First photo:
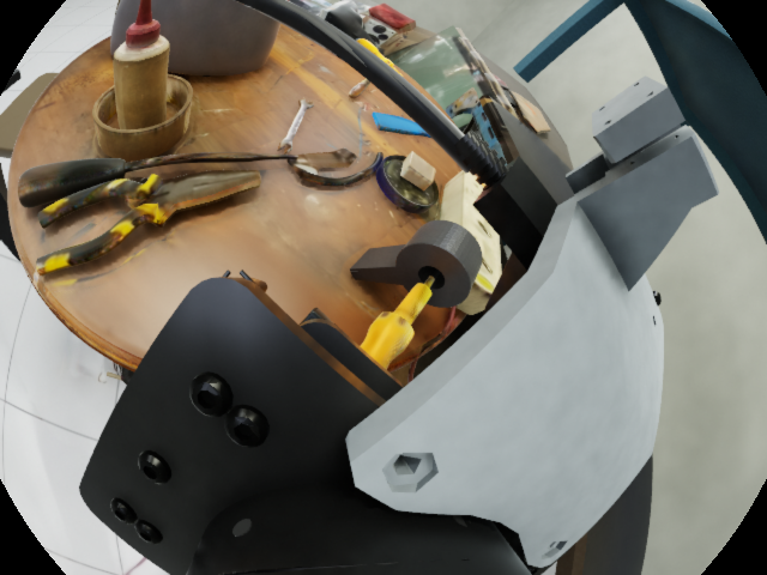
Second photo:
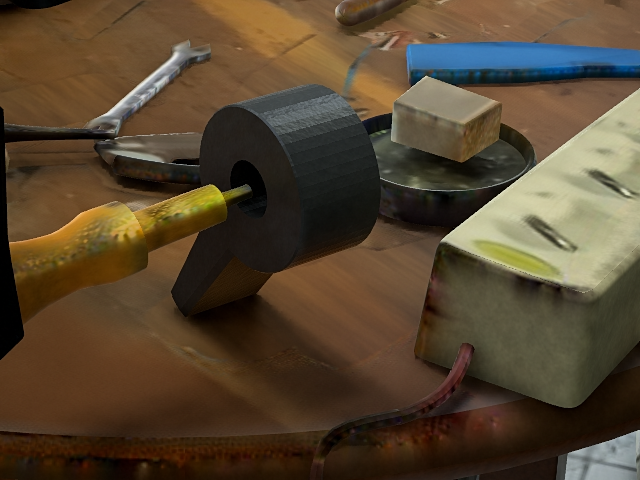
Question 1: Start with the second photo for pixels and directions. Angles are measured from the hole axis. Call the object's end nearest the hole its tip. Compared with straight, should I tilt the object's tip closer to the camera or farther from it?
Farther from the camera.

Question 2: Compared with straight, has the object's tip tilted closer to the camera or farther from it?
Closer to the camera.

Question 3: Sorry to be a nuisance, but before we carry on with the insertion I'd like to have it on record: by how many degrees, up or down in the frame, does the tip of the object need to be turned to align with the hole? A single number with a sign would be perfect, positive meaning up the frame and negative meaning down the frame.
-3°
